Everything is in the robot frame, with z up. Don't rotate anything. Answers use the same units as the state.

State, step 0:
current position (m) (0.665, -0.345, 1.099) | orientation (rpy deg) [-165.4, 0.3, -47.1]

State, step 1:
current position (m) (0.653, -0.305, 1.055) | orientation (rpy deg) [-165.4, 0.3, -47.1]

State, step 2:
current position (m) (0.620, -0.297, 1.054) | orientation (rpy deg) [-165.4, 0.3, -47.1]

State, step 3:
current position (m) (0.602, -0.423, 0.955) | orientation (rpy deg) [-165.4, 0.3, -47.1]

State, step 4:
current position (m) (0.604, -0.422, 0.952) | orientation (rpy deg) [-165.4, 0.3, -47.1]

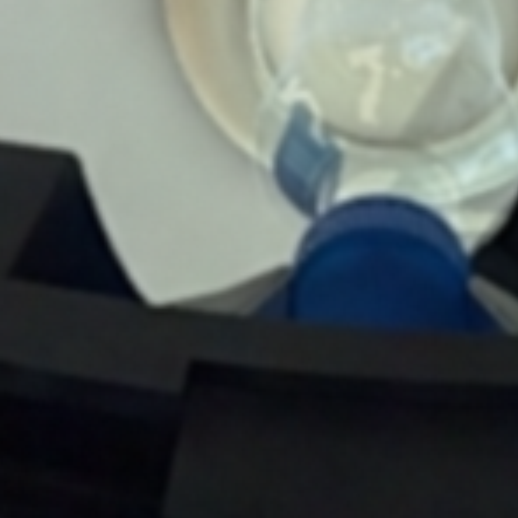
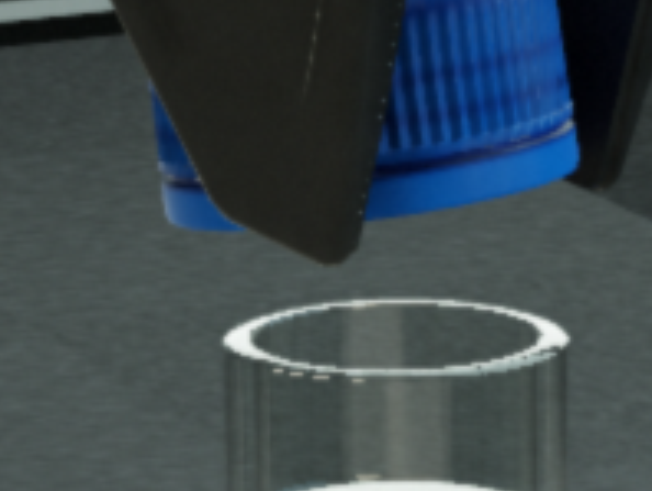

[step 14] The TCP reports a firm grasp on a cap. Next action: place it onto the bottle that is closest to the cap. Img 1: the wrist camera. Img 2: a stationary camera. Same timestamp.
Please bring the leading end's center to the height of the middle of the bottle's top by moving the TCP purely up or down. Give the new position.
(0.604, -0.422, 0.941)
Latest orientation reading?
[-165.4, 0.3, -47.1]
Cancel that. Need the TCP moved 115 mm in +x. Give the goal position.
(0.719, -0.422, 0.952)
